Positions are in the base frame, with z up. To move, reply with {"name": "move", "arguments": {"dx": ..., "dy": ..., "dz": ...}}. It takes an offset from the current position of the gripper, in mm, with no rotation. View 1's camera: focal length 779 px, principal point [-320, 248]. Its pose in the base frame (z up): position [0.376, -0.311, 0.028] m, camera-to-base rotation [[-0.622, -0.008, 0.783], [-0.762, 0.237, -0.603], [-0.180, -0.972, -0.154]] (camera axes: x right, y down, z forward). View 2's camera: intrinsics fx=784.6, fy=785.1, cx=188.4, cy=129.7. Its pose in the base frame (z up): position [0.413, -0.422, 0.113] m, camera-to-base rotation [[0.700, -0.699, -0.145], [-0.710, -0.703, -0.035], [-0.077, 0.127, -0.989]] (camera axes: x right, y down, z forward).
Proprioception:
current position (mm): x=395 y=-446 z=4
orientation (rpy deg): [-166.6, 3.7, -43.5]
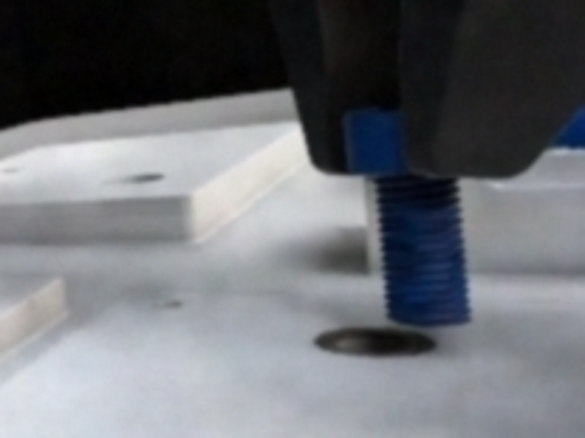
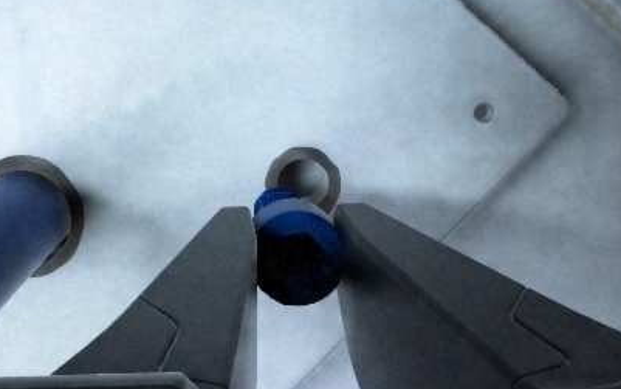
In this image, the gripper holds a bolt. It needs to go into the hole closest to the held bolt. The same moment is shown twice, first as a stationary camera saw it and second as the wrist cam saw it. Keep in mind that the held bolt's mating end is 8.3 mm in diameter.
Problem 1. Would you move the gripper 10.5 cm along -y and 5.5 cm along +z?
{"name": "move", "arguments": {"dx": 0, "dy": -105, "dz": 55}}

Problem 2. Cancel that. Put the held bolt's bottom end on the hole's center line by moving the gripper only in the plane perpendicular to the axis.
{"name": "move", "arguments": {"dx": 6, "dy": 0, "dz": 0}}
